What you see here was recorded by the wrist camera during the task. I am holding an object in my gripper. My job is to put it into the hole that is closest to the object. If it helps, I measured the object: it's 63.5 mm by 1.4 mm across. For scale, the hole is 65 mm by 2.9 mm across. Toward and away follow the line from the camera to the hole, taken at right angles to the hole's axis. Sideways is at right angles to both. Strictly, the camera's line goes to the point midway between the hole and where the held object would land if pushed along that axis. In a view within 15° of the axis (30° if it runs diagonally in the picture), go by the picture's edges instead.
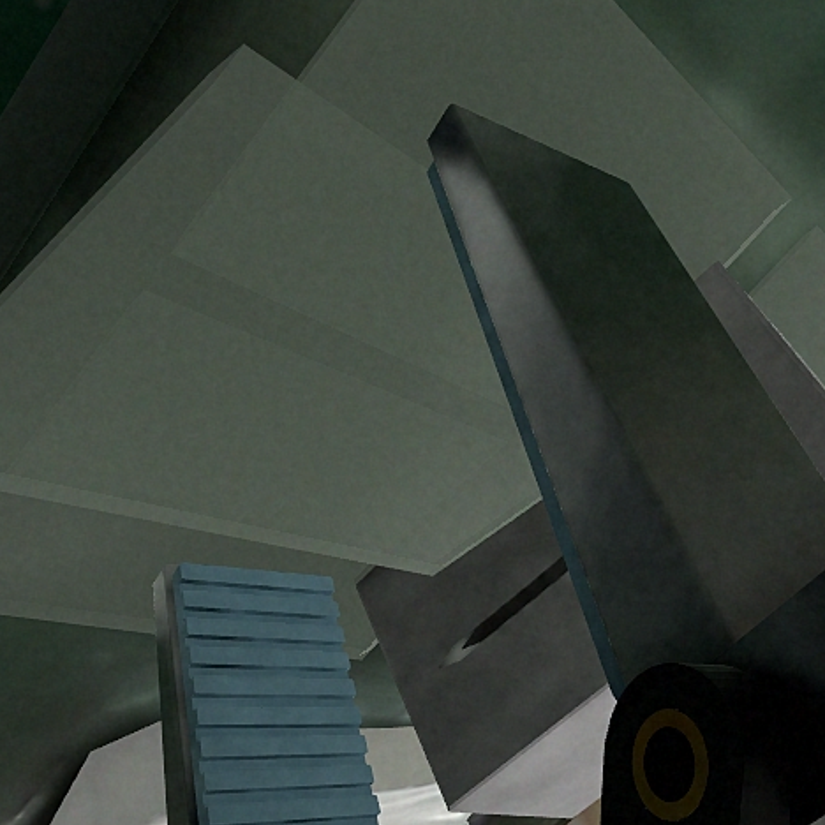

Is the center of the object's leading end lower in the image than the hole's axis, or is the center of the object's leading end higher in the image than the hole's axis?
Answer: higher

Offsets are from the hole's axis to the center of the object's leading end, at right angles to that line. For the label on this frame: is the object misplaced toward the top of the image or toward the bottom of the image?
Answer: Top

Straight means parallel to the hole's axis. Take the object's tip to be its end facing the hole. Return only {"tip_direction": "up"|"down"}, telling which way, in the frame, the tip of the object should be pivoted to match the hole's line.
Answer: {"tip_direction": "down"}

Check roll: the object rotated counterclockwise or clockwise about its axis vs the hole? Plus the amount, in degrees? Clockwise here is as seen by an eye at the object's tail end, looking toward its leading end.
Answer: clockwise, 8°

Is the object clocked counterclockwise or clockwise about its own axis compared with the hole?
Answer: clockwise

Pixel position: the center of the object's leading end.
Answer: (568, 480)

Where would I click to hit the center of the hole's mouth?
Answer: (593, 541)

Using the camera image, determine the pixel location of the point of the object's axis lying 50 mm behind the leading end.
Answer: (347, 397)

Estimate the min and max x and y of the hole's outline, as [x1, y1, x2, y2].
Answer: [461, 423, 735, 649]

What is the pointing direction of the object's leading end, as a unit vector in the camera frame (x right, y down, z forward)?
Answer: [0.52, 0.20, 0.83]

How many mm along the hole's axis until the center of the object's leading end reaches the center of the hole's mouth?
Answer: 14.7 mm

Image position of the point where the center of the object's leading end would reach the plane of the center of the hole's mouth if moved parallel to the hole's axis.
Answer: (611, 504)

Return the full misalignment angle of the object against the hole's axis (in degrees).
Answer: 6°
